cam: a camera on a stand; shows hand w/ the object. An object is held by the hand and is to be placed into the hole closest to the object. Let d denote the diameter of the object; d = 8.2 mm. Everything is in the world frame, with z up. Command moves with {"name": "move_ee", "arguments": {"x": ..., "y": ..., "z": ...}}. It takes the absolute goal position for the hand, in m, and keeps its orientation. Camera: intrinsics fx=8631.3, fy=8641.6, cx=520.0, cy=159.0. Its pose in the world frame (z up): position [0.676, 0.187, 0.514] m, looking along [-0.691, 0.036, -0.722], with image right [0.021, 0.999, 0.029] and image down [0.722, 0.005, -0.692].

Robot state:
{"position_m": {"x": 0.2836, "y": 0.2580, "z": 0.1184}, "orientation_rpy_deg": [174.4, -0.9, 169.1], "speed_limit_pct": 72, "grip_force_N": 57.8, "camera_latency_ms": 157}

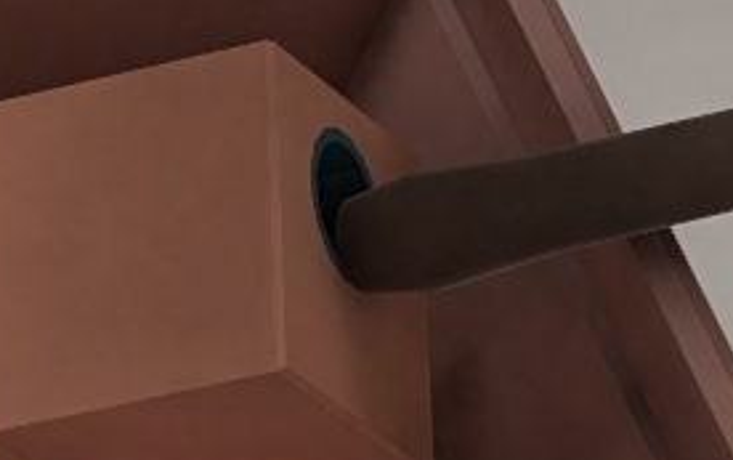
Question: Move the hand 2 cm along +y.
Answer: {"name": "move_ee", "arguments": {"x": 0.2836, "y": 0.2780, "z": 0.1184}}

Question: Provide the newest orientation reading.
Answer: [174.4, -0.9, 169.1]
